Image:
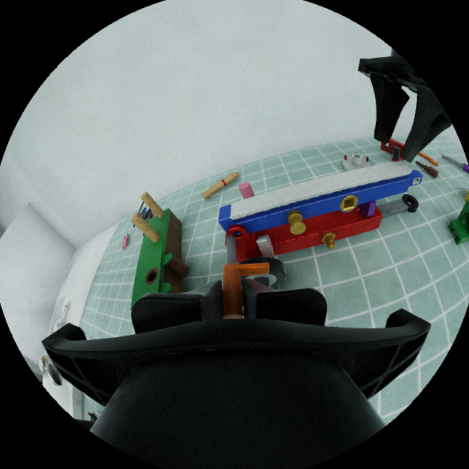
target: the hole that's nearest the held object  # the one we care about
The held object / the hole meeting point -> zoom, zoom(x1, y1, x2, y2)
zoom(180, 180, 280, 280)
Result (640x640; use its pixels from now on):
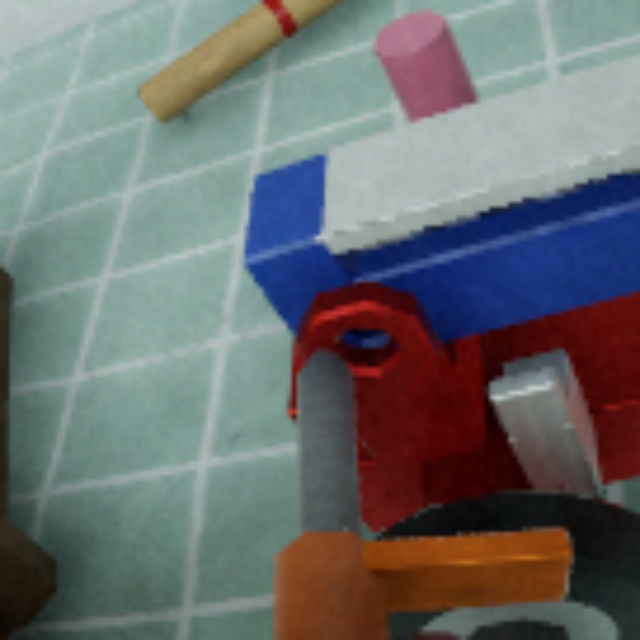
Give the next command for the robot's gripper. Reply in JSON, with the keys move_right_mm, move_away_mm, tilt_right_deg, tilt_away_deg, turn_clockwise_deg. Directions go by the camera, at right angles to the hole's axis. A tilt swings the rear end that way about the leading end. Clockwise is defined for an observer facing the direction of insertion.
{"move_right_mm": 5.9, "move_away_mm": -0.3, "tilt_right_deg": -3, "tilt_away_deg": 8, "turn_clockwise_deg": 0}
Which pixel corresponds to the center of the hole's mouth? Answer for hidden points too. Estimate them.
(365, 352)
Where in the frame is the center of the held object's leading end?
(325, 360)
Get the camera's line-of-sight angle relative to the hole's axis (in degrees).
49 degrees
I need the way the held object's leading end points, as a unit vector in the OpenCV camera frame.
[-0.03, -0.66, 0.75]
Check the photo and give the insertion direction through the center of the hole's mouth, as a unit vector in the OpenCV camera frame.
[0.03, -0.76, 0.65]
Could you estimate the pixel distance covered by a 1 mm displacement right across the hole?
6.8
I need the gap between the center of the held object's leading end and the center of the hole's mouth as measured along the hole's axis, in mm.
1.5 mm
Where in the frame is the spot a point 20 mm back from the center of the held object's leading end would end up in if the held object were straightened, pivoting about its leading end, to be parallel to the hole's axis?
(318, 473)
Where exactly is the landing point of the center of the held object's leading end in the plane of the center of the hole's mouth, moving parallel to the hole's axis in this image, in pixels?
(325, 352)
